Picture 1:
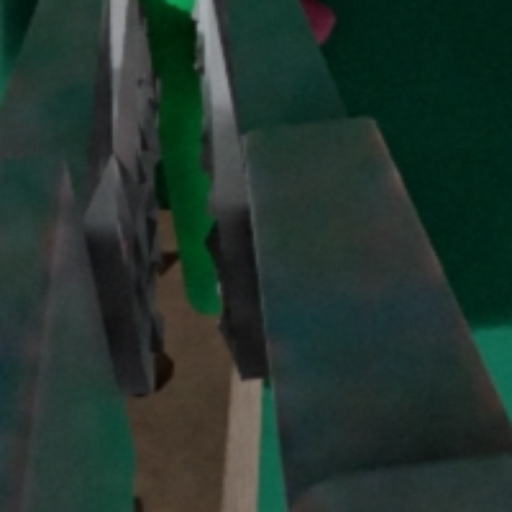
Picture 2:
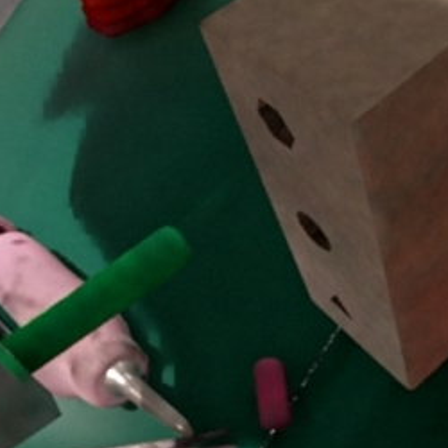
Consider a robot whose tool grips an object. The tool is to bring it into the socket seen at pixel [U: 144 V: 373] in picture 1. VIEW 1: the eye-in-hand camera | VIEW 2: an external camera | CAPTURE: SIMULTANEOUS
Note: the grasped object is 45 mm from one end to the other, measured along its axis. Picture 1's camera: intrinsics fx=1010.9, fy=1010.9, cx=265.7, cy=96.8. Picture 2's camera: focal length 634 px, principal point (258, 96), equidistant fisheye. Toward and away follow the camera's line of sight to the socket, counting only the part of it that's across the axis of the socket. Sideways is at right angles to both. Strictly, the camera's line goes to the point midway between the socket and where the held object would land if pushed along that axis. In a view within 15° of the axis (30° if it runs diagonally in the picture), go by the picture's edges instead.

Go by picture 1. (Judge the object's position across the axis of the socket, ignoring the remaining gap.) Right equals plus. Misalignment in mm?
9.5 mm

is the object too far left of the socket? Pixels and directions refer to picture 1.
no

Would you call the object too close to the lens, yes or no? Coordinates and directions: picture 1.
Yes

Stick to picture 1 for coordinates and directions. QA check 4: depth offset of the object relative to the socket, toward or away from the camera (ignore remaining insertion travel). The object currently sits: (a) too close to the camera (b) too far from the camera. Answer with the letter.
a

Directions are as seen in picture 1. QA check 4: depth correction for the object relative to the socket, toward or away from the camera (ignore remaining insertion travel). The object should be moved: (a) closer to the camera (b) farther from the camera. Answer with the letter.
b
